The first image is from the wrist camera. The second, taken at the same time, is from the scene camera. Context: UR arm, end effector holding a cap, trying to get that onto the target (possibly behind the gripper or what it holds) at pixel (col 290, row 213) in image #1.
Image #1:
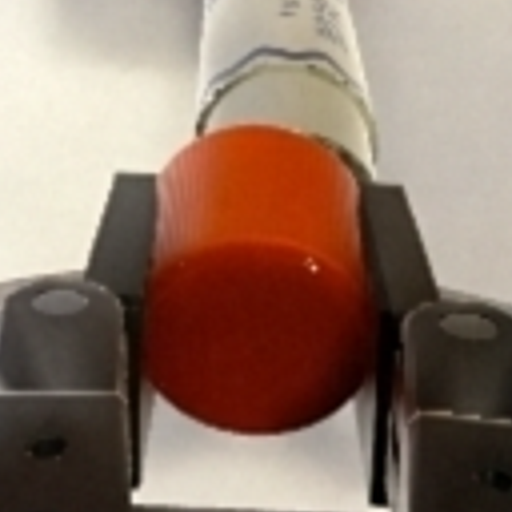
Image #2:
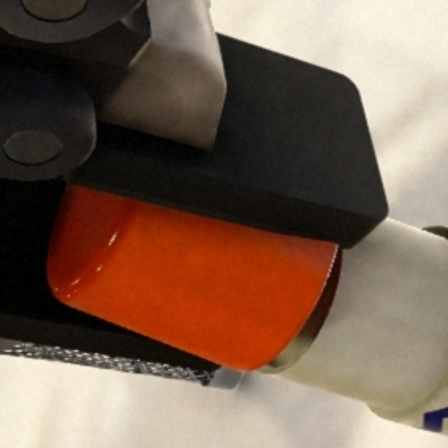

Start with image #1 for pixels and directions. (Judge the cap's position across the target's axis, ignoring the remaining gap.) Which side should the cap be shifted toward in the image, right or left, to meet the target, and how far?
Right, 4.5 mm

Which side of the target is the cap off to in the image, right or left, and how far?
Left, 4.5 mm

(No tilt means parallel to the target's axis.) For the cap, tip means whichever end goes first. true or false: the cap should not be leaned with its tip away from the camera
false

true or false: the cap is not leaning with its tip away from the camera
true

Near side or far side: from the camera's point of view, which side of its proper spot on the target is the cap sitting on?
Near side
